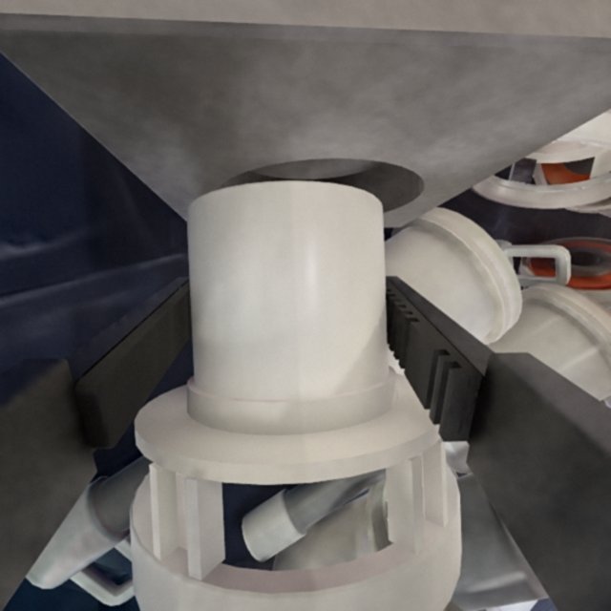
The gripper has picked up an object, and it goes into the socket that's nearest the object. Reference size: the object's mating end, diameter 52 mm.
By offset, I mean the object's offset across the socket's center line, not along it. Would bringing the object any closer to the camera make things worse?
Yes

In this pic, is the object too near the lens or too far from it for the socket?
Too near

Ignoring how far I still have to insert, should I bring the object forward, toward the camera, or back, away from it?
I should bring it back.

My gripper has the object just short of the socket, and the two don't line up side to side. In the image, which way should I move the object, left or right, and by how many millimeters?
Right, 9 mm

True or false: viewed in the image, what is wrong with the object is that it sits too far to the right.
False

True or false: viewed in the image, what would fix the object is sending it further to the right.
True
